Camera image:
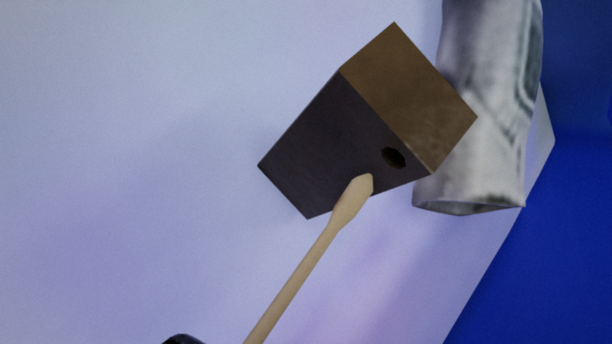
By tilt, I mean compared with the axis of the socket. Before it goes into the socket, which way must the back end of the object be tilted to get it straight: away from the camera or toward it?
The back end must be tilted 10° away from the camera.

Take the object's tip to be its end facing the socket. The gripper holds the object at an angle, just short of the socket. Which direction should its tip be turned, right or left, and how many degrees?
Right, 6 degrees

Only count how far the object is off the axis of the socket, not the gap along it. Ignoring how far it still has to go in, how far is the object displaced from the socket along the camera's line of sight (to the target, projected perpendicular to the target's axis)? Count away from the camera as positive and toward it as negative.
+6 mm

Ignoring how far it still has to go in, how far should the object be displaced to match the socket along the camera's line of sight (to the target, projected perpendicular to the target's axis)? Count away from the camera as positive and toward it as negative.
-6 mm

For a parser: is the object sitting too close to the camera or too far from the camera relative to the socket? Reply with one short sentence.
It is too far from the camera.

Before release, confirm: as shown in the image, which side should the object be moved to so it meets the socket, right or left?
Right

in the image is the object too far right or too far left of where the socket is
too far left

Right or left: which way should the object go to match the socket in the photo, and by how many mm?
Right, 1 mm
